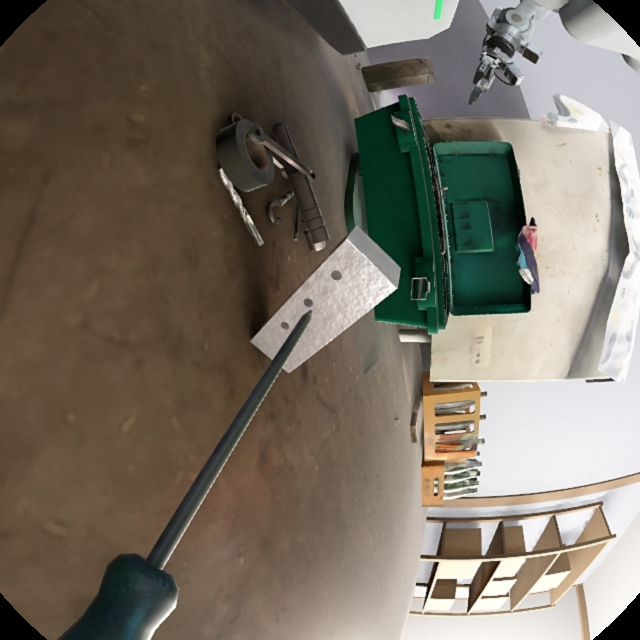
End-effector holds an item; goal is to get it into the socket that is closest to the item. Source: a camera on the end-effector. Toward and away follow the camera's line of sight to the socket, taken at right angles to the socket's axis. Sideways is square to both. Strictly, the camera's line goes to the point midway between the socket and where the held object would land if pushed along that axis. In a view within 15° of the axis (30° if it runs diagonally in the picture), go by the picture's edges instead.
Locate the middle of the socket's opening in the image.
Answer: (308, 302)

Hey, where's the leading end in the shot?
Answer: (311, 311)

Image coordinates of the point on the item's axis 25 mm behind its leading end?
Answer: (295, 335)

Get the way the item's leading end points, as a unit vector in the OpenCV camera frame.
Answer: [0.31, -0.54, 0.79]

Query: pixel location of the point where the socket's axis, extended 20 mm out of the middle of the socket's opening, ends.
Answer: (296, 320)

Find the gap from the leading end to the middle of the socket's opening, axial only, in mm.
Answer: 10.9

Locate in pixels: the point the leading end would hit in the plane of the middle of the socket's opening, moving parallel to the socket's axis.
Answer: (316, 302)

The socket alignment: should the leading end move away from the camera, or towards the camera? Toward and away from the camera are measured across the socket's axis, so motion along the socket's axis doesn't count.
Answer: away

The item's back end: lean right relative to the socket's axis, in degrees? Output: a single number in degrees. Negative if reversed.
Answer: -1
